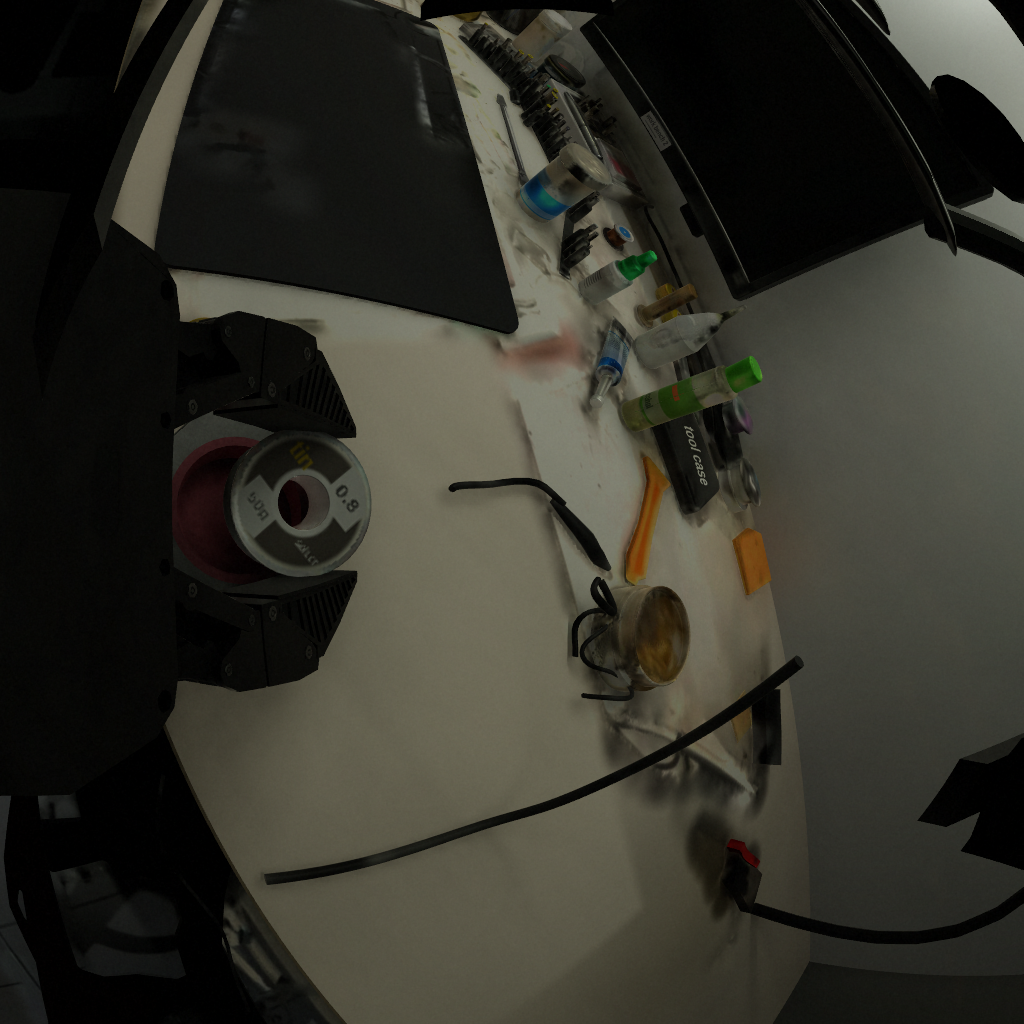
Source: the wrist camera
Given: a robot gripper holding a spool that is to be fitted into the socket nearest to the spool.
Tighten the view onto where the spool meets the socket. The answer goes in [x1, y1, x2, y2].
[110, 360, 410, 660]
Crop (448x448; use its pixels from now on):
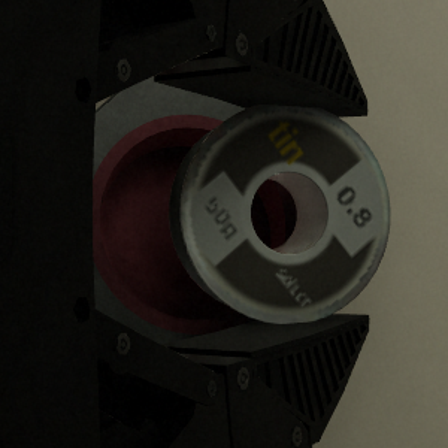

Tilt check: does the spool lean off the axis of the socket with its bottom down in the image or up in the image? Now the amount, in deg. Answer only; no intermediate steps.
up, 14°

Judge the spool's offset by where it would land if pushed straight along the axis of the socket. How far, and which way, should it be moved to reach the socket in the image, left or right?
18.8 mm left

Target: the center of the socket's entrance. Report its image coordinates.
(194, 221)

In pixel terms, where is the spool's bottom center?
(263, 214)

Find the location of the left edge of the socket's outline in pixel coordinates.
(100, 203)

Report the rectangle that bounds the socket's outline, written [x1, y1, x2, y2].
[99, 127, 284, 319]

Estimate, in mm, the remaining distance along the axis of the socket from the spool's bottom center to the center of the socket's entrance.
10.4 mm

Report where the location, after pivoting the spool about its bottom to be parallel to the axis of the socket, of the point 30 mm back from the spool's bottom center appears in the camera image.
(291, 187)

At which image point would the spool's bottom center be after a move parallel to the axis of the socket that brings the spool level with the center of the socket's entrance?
(254, 222)
